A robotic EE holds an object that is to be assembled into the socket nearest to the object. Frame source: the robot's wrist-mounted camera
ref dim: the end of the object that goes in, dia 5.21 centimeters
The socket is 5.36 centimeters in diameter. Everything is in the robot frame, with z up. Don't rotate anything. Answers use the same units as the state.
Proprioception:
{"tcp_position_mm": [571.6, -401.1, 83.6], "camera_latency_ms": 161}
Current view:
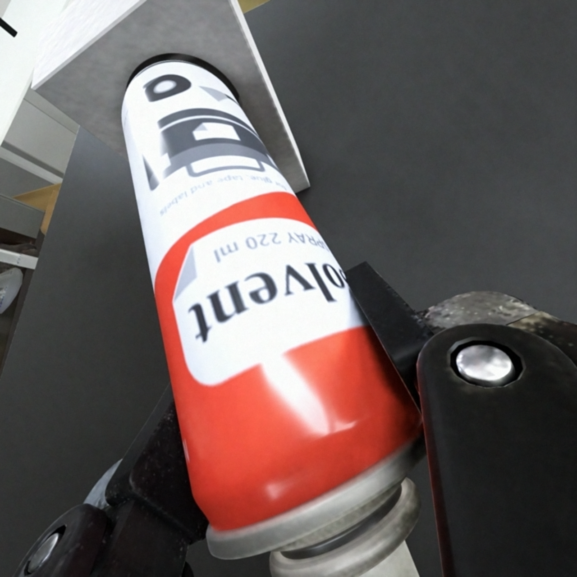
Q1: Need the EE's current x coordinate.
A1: 571.6 mm
